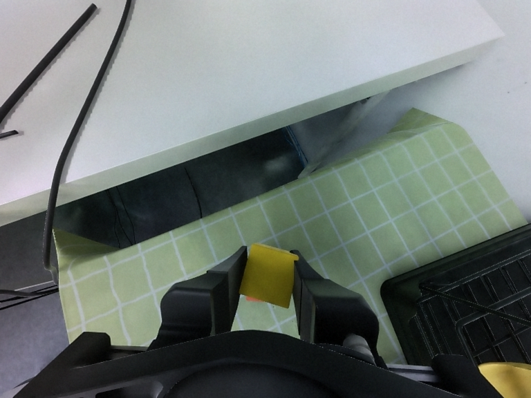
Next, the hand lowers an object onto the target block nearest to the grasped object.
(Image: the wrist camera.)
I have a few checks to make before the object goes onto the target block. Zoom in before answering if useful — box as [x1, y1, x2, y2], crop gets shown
[200, 200, 340, 340]
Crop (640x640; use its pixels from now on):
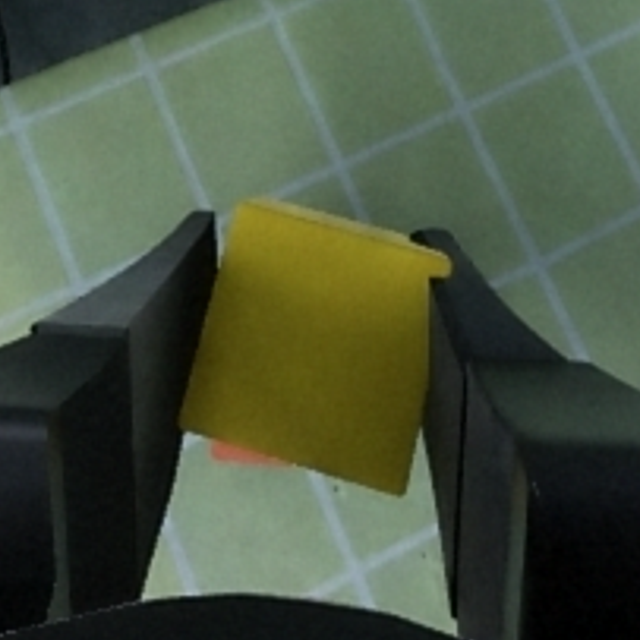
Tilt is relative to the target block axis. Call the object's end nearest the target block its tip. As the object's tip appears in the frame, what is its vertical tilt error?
Tip tilted down
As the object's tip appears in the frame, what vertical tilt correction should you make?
Tip tilted up
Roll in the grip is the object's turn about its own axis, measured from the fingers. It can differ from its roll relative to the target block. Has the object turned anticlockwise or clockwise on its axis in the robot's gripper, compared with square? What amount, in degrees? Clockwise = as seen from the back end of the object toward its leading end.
Clockwise, 12°
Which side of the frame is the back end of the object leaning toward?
Left
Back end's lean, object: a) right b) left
b
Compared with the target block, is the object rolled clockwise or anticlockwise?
Clockwise
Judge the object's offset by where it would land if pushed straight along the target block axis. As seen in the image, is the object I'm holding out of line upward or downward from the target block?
upward
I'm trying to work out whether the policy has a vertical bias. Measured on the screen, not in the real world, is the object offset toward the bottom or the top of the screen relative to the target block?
Top
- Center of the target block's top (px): (310, 369)
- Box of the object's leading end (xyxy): [213, 195, 428, 424]
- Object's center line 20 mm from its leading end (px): (319, 324)
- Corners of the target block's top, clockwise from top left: (230, 265), (405, 281), (393, 477), (209, 463)
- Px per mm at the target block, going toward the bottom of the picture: 5.6
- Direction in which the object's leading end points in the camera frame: [0.05, 0.23, 0.97]
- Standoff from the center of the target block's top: 3 mm
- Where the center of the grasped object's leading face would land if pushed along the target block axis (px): (320, 302)
